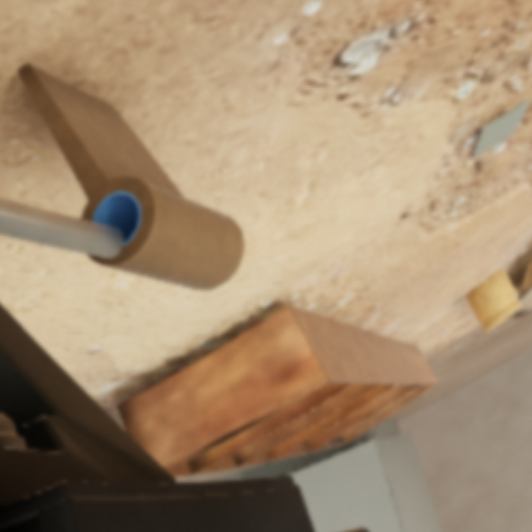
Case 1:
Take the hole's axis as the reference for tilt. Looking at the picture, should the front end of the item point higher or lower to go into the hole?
lower
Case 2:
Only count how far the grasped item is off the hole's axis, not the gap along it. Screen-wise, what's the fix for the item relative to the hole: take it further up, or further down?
Take it further up on the screen.
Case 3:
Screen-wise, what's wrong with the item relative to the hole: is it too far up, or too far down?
It's too far down on the screen.
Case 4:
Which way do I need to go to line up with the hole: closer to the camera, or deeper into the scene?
Deeper into the scene.
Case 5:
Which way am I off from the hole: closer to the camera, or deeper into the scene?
Closer to the camera.
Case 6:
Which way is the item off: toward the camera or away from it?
Toward the camera, 2 mm.
